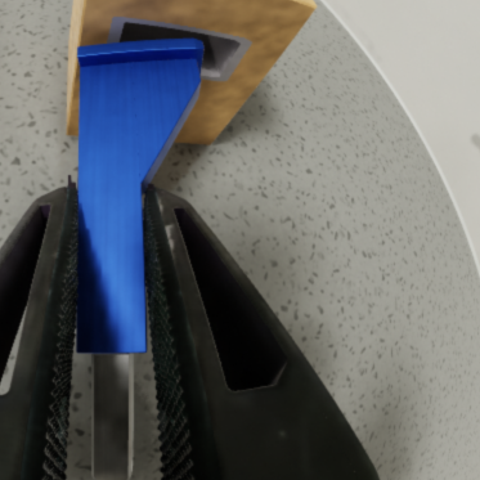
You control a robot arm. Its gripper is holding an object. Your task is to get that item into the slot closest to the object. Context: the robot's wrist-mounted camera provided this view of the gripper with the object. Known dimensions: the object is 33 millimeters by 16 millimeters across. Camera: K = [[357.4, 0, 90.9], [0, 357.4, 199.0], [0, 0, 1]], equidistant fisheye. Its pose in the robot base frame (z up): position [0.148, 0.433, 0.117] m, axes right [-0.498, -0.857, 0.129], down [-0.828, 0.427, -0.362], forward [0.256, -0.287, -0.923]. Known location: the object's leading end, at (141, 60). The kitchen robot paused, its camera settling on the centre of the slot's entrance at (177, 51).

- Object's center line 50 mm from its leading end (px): (155, 238)
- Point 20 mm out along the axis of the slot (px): (188, 108)
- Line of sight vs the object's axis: 48°
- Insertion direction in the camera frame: [-0.02, -0.93, 0.36]
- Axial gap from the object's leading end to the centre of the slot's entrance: 2 mm
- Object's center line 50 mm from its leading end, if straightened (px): (159, 237)
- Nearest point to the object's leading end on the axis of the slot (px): (178, 57)
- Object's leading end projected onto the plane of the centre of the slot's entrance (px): (140, 54)
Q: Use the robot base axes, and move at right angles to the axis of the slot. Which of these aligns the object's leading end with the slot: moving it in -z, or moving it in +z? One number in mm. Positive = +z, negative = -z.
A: 3
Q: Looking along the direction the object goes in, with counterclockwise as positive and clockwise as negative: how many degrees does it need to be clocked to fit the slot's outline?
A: -16°
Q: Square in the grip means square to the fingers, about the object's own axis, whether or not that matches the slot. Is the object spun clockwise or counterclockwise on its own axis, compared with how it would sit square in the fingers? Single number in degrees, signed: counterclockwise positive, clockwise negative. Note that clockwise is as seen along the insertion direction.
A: 7
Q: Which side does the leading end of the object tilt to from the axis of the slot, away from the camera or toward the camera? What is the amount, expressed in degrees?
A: Toward, 1°
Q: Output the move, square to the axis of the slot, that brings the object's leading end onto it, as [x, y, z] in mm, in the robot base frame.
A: [-4.9, -8.8, 2.8]
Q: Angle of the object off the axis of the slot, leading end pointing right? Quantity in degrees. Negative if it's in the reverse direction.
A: 1
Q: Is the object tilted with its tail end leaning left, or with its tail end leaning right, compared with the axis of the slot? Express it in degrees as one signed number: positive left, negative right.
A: 1
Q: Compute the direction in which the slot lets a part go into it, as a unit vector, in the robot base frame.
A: [0.87, -0.49, 0.00]
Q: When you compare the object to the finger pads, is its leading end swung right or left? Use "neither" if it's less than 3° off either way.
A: neither
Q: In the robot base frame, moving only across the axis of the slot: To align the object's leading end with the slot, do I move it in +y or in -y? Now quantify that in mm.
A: -y, 9 mm
